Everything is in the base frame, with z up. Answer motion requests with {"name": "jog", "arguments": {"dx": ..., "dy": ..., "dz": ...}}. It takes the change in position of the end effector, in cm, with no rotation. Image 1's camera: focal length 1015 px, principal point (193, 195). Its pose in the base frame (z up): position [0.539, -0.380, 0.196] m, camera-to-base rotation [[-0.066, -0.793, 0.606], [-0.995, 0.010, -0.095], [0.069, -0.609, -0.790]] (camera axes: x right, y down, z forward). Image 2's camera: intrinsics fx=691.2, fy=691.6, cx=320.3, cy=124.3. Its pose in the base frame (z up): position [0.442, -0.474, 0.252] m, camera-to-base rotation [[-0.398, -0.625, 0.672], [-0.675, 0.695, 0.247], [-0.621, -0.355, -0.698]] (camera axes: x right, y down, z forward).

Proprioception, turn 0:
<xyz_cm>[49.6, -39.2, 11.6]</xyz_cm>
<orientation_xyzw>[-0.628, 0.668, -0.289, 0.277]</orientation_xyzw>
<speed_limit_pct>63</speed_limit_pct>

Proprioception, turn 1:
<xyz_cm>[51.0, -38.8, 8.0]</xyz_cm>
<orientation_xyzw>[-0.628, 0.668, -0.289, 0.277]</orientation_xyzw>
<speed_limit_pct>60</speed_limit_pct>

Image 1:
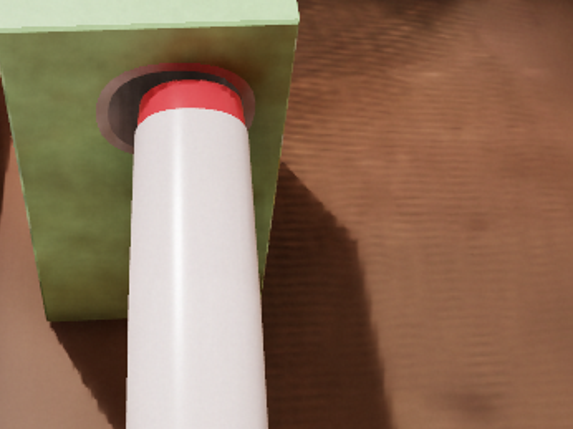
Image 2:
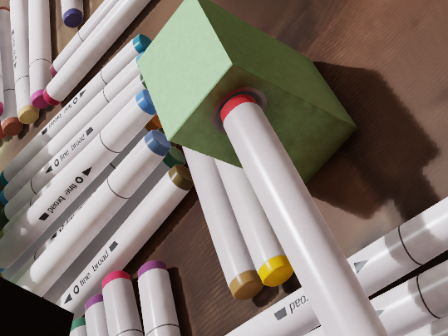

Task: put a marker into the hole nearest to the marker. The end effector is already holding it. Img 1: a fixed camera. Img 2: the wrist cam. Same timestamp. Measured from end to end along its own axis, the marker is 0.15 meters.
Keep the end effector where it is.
{"name": "jog", "arguments": {"dx": 0.0, "dy": 0.0, "dz": 0.0}}
